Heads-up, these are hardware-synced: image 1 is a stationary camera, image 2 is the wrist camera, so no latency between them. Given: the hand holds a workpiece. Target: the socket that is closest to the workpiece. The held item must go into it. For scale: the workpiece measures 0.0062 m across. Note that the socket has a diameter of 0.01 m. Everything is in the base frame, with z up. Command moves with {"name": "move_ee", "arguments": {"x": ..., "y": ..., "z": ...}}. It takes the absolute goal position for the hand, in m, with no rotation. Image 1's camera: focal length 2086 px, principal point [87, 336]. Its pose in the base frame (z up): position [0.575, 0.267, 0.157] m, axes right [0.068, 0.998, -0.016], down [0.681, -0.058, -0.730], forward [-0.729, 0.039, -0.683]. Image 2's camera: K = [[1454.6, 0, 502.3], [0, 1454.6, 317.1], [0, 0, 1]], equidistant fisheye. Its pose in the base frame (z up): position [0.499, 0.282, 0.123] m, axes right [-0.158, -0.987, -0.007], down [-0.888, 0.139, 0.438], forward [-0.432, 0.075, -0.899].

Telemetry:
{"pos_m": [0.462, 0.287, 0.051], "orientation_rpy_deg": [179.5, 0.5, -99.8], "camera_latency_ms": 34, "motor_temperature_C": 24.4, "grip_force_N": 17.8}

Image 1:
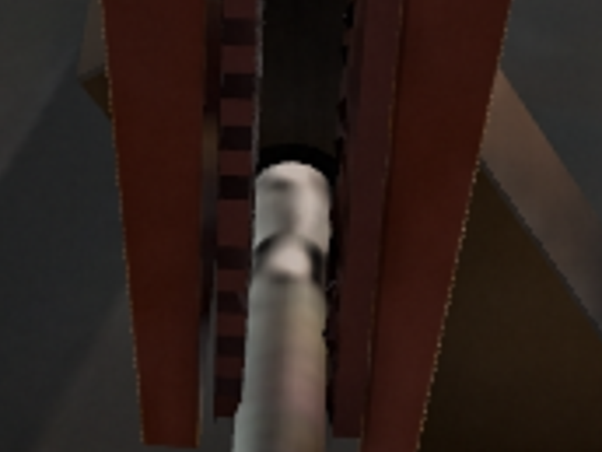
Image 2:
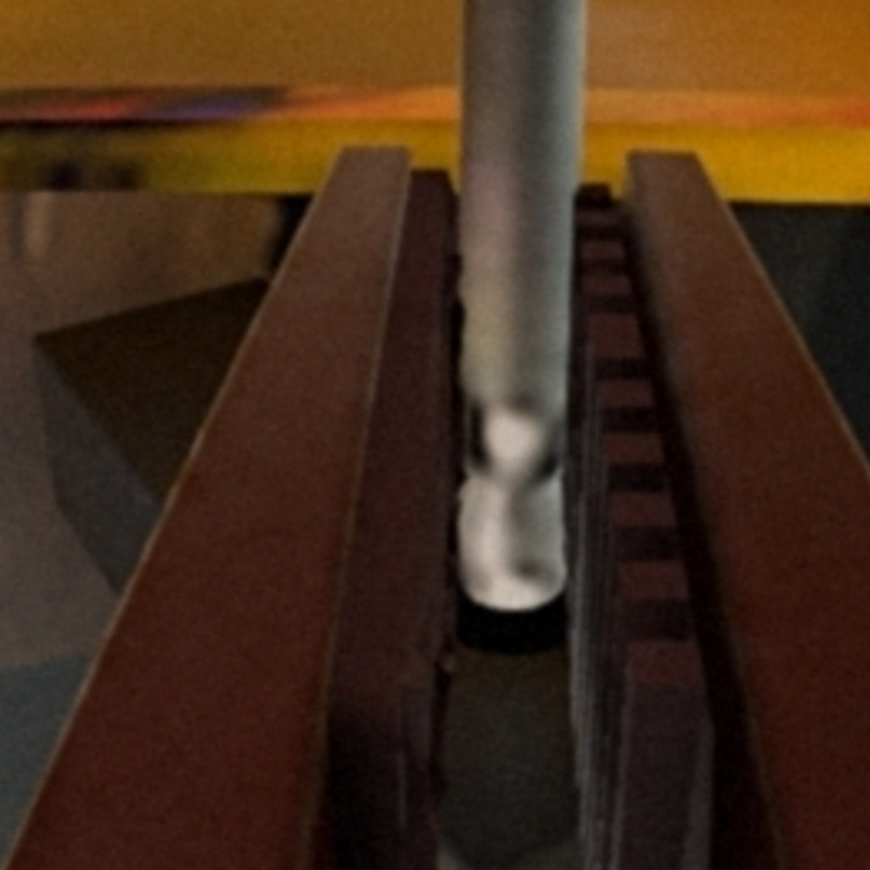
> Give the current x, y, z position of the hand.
[0.462, 0.287, 0.051]
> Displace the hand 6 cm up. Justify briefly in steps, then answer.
Now at [0.462, 0.287, 0.051]
Move by [0.000, 0.000, 0.060]
x: 0.462 + 0.000 = 0.462
y: 0.287 + 0.000 = 0.287
z: 0.051 + 0.060 = 0.111
Answer: {"name": "move_ee", "arguments": {"x": 0.462, "y": 0.287, "z": 0.111}}
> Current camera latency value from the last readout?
34 ms
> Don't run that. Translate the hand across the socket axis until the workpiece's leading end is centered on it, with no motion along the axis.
{"name": "move_ee", "arguments": {"x": 0.462, "y": 0.287, "z": 0.047}}
